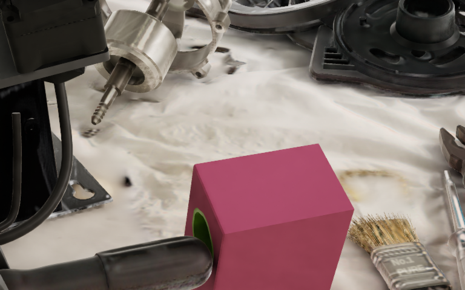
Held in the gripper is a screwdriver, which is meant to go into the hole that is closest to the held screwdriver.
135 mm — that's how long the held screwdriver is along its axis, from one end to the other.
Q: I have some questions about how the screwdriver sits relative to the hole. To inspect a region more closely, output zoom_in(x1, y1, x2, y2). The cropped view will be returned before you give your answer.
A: zoom_in(0, 30, 260, 290)
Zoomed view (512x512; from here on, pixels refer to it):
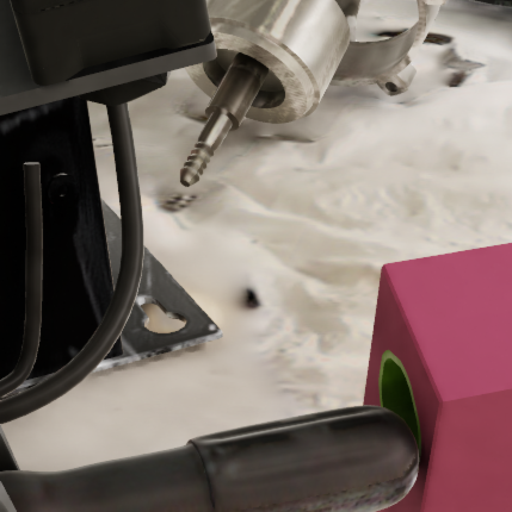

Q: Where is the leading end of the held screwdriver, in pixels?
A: [411, 449]

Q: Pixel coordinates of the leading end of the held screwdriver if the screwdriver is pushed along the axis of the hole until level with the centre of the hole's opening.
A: [418, 448]

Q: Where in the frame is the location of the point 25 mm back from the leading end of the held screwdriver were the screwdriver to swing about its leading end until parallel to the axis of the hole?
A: [285, 474]

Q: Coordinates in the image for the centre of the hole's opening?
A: [399, 414]

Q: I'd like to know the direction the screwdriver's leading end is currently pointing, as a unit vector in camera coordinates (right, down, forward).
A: [0.92, -0.15, 0.36]

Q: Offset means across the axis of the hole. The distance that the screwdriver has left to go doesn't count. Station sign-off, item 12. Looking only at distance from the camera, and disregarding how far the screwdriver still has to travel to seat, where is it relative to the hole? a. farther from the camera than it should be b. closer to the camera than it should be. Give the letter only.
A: b

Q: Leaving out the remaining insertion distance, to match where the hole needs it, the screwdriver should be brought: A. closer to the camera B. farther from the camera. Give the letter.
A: B

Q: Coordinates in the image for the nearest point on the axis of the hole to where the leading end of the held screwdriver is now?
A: [392, 415]

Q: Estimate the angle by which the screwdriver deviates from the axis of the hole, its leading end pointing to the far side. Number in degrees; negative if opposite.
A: 3

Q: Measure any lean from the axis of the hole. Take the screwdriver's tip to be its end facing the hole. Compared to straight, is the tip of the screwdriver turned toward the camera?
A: No
